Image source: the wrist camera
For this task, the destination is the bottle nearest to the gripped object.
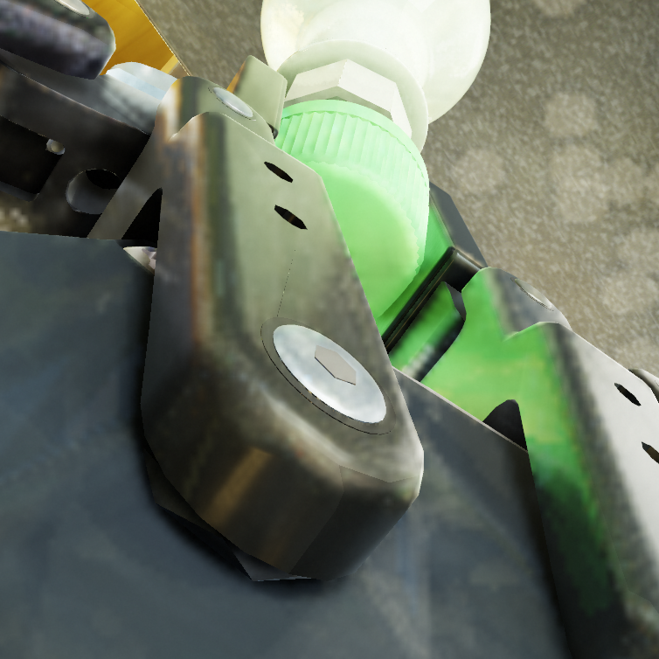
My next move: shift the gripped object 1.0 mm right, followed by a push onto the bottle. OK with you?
Not yet. That move goes the wrong way. Tilt the gripped object's rear end 5 deg towards the camera, pivoting on its leading end. Move the gripped object 1.0 mm left. Then push it straight on.
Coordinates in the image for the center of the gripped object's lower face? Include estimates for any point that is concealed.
(331, 187)
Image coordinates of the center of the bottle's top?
(333, 156)
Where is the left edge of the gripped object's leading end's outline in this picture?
(238, 160)
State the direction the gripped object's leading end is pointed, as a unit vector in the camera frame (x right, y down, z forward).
[0.17, -0.54, 0.83]
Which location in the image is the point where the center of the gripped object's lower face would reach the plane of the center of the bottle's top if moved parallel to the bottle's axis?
(340, 157)
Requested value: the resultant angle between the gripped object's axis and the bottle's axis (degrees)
5 deg
